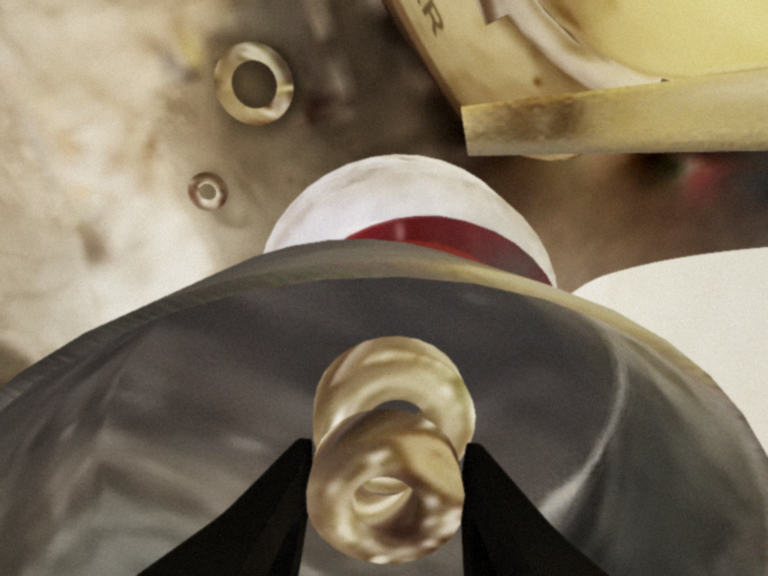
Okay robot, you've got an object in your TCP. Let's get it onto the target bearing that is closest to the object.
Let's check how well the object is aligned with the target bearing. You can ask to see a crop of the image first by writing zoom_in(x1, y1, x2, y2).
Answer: zoom_in(180, 206, 550, 576)
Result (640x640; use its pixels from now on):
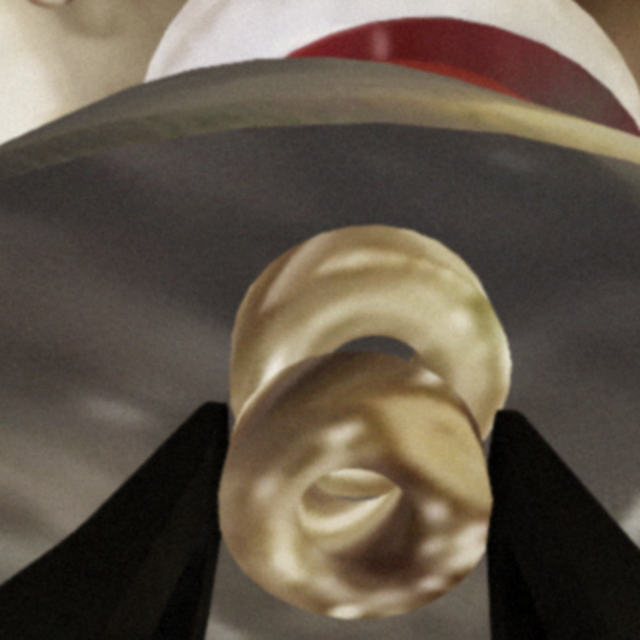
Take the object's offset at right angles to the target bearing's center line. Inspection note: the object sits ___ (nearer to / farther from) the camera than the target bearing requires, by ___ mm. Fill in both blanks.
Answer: Farther from, 5.1 mm
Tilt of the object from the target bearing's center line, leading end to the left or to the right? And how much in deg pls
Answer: right, 8°
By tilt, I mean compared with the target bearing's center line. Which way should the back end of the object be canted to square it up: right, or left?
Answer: It should be canted right.
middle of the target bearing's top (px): (372, 384)
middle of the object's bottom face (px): (356, 459)
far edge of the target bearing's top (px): (391, 494)
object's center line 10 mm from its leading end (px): (354, 515)
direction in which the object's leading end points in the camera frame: [0.04, -0.34, 0.94]
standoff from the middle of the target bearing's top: 8.5 mm
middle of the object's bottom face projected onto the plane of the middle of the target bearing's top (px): (350, 418)
